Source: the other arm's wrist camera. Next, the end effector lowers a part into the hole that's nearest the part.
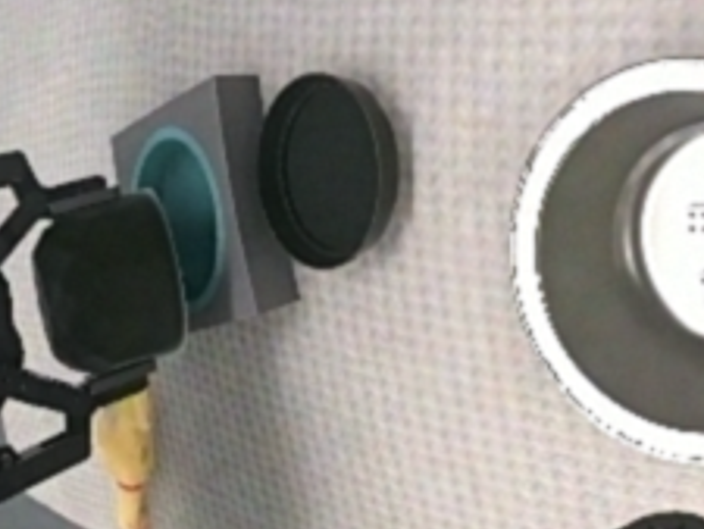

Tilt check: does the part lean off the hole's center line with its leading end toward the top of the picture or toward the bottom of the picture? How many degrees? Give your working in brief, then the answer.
Leading end at [162, 270]
50 mm back along its center line: [71, 297]
If it were straight, that would be at [80, 294]
The difference has a component of 1.0 px toward the bottom of the picture
At about 2.36 px/mm, that's 1.0 / 2.36 = 0.4 mm
Its tail end leans asin(0.4 / 50) = 0° that way
So: 0°
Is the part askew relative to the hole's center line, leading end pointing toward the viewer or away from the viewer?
toward
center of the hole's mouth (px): [173, 221]
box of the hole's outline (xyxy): [135, 138, 217, 302]
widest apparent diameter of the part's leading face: 167 px
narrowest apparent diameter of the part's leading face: 33 px
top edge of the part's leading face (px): [148, 187]
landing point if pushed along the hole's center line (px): [184, 264]
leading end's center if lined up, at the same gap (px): [151, 226]
